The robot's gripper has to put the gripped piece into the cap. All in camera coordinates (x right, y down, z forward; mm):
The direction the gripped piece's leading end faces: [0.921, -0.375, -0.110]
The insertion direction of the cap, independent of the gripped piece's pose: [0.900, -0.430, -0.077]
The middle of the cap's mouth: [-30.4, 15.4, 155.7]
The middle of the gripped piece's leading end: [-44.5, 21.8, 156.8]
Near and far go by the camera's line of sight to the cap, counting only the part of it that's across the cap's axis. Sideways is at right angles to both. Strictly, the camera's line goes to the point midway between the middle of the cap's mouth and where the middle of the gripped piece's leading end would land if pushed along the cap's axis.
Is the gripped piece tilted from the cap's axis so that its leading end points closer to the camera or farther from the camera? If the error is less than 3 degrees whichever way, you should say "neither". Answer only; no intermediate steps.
neither
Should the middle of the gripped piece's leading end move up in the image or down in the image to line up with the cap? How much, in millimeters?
down, 0.3 mm
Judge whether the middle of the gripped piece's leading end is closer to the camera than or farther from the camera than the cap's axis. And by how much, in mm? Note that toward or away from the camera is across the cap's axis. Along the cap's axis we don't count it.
closer, 0.1 mm
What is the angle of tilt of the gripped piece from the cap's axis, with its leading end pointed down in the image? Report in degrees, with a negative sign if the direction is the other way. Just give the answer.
3
